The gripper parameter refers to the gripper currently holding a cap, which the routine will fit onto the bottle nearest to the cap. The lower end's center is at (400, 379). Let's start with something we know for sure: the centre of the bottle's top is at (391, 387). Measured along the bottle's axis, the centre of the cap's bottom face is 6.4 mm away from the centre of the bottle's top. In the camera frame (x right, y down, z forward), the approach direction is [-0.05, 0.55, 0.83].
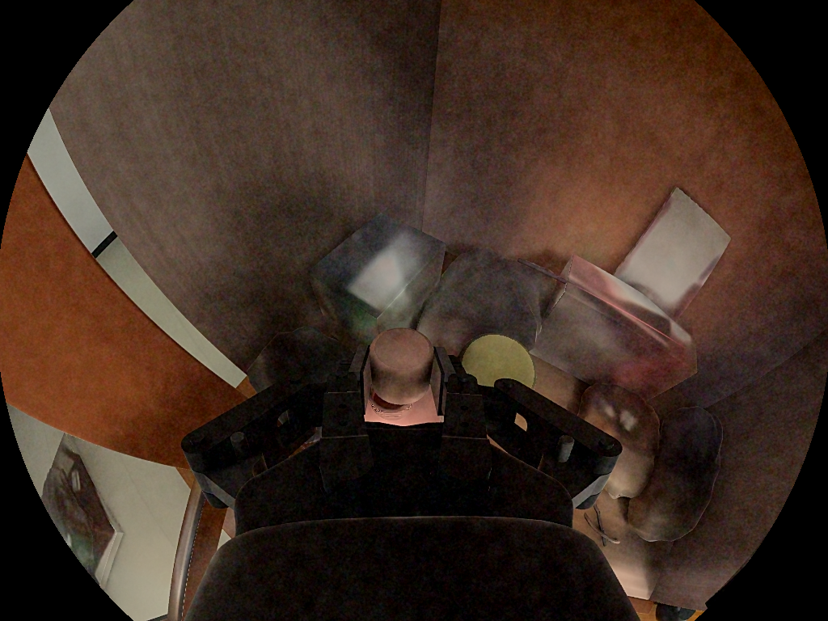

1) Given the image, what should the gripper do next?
Swing the cap's top 17° towards the camera, pivoting on its lower end. Move the cap 0.56 cm left and 0.26 cm towards the camera. Then guide it straight on.
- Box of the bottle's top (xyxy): [366, 365, 416, 412]
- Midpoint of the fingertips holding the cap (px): (401, 366)
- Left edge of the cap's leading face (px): (371, 380)
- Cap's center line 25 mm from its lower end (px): (401, 351)
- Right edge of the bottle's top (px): (416, 387)
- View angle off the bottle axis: 18°
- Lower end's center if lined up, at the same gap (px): (391, 384)
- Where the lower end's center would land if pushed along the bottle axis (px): (400, 383)
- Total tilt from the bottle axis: 17°
